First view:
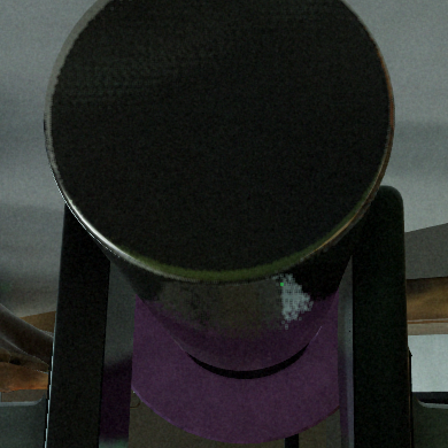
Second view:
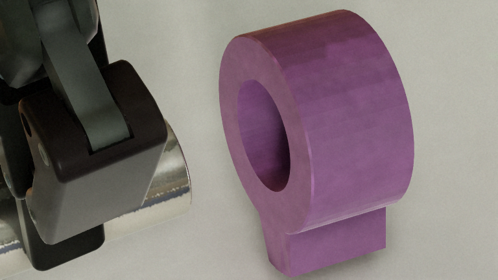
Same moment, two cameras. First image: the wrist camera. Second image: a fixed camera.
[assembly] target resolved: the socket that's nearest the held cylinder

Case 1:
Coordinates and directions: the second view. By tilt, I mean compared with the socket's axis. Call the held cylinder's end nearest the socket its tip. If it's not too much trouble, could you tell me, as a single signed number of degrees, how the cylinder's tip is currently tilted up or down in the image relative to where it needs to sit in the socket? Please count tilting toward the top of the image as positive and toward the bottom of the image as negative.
+3.0°

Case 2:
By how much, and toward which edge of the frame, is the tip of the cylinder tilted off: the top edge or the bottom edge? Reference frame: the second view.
3.0° toward the top edge

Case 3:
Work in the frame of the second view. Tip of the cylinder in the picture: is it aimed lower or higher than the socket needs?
higher

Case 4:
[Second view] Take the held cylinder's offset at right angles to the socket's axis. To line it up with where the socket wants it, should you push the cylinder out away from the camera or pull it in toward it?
Push out

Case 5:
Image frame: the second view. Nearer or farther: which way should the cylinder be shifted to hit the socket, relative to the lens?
Farther

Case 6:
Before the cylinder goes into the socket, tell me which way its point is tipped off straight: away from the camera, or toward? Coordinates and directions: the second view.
Toward

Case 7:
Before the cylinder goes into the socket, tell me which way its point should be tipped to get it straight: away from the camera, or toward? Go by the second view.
Away
